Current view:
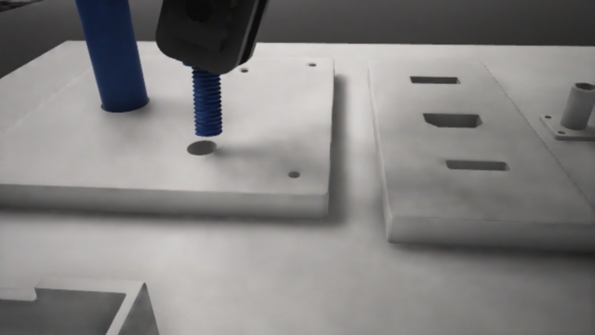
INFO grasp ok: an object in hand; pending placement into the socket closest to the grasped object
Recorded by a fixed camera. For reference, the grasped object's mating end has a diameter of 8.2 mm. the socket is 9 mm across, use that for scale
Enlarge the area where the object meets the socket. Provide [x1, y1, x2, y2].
[140, 60, 260, 180]
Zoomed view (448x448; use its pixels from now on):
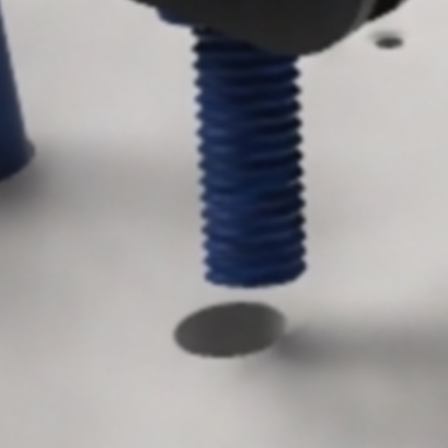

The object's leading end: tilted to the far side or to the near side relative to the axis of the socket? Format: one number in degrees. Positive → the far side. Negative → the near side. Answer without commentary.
-12

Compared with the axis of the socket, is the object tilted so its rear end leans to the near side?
no

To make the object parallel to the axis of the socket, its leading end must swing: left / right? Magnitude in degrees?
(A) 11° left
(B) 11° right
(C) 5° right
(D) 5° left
C

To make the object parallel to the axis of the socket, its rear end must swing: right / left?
left

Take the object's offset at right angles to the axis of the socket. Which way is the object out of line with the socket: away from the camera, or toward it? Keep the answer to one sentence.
It is out of line toward the camera.
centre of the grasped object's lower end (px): (255, 275)
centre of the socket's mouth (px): (231, 328)
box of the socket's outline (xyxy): [175, 302, 286, 355]
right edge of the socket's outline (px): (287, 321)
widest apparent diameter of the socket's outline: 112 px
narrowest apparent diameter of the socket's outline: 52 px
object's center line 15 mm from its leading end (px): (247, 88)
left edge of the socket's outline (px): (175, 335)
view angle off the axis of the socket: 62°
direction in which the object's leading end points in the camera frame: [-0.02, 0.94, 0.33]
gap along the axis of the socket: 5.0 mm
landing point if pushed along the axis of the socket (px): (263, 329)
